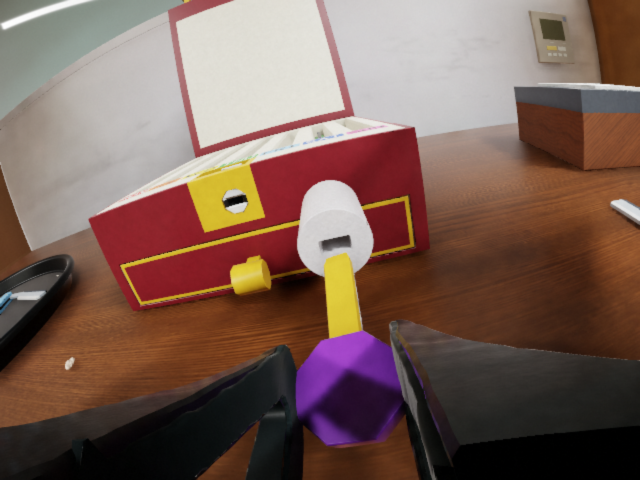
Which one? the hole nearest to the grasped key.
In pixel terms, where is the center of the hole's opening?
(335, 245)
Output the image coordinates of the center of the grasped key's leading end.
(336, 256)
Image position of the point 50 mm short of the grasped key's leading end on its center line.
(355, 429)
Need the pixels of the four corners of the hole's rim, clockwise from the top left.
(317, 241), (349, 234), (353, 249), (321, 256)
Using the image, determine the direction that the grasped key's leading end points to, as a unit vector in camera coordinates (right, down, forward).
[-0.05, -0.73, 0.68]
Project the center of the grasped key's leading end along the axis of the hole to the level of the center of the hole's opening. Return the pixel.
(335, 246)
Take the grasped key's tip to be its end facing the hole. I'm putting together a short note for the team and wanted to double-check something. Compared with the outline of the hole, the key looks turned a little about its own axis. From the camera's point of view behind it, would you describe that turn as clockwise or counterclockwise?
Counterclockwise
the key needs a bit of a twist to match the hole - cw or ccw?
cw
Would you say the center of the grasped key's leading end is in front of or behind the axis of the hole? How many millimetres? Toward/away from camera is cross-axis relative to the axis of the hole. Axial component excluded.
Behind, 0.4 mm
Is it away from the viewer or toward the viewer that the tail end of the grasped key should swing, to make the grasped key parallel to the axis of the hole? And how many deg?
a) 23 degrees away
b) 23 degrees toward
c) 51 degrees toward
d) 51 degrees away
b
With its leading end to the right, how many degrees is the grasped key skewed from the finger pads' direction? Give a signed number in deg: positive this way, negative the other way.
+1
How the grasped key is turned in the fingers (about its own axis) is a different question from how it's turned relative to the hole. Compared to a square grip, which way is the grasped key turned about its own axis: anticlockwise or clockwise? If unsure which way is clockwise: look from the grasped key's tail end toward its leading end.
Anticlockwise
